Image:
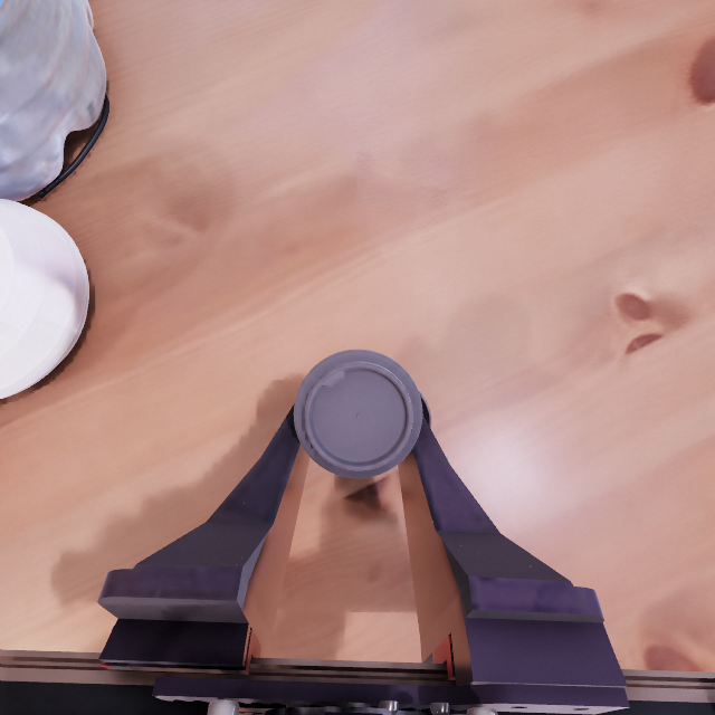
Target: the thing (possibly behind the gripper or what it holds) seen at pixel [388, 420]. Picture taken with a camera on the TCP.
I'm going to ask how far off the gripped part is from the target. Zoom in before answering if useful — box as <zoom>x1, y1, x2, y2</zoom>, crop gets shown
<zoom>230, 330, 450, 550</zoom>
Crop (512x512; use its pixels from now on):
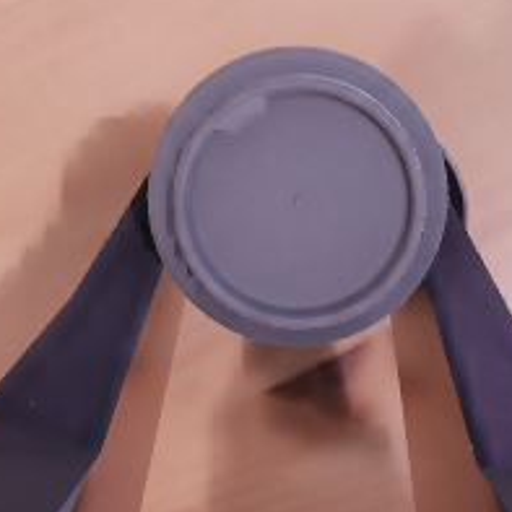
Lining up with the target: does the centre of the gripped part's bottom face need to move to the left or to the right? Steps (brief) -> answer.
Leading end at [297, 194], target at [369, 211]
Gap along the axis ≈ 35.2 mm
Pushed straight on, it lands at [296, 212]
Its miss has a component of 72.6 px to the left
Scale that way ≈ 6.48 px/mm
Offset = 72.6 / 6.48 = 11.2 mm
So: right
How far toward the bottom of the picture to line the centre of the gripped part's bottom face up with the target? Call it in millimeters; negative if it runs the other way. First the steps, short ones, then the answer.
Leading end at [297, 194], target at [369, 211]
Gap along the axis ≈ 35.2 mm
Pushed straight on, it lands at [296, 212]
Its miss has a component of 1.0 px toward the bottom of the picture
Scale that way ≈ 6.52 px/mm
Offset = 1.0 / 6.52 = 0.2 mm
So: -0.2
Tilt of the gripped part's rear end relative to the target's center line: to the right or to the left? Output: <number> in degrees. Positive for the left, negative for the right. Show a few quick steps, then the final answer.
Leading end at [297, 194]
10 mm back along its center line: [300, 207]
If it were straight, that would be at [298, 186]
The difference has a component of 2.3 px to the right
At about 8.78 px/mm, that's 2.3 / 8.78 = 0.3 mm
Its rear end leans asin(0.3 / 10) = 2° that way, so its leading end points to the left
So: -2
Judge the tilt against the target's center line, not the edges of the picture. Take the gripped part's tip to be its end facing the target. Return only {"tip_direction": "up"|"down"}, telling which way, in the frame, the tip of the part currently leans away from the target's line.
{"tip_direction": "up"}
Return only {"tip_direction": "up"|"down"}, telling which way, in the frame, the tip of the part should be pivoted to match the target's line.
{"tip_direction": "down"}
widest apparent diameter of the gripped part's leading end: 297 px
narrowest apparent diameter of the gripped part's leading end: 293 px
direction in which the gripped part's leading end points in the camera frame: [-0.03, -0.03, 1.00]
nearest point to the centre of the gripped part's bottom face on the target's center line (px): [388, 192]
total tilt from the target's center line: 13°
